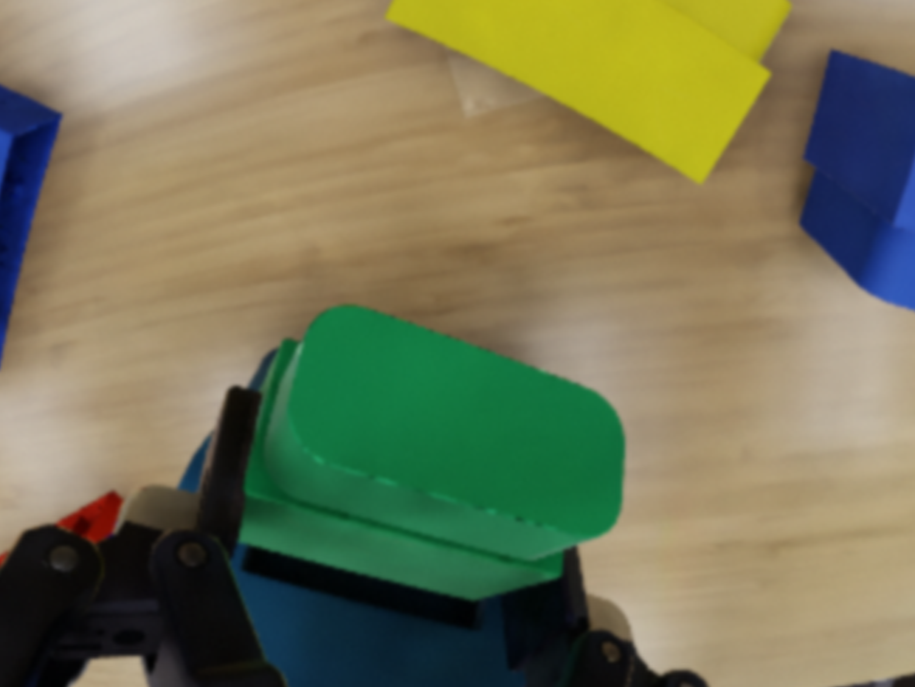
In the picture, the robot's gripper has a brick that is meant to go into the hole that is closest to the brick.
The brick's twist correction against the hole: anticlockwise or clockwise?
The twist correction is clockwise.
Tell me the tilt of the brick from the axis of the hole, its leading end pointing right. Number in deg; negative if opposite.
-13.3
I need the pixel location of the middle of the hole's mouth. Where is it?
(375, 543)
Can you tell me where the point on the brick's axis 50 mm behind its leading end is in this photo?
(455, 438)
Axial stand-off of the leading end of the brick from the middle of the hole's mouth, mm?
27 mm
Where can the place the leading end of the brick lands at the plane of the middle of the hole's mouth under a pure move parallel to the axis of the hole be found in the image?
(354, 542)
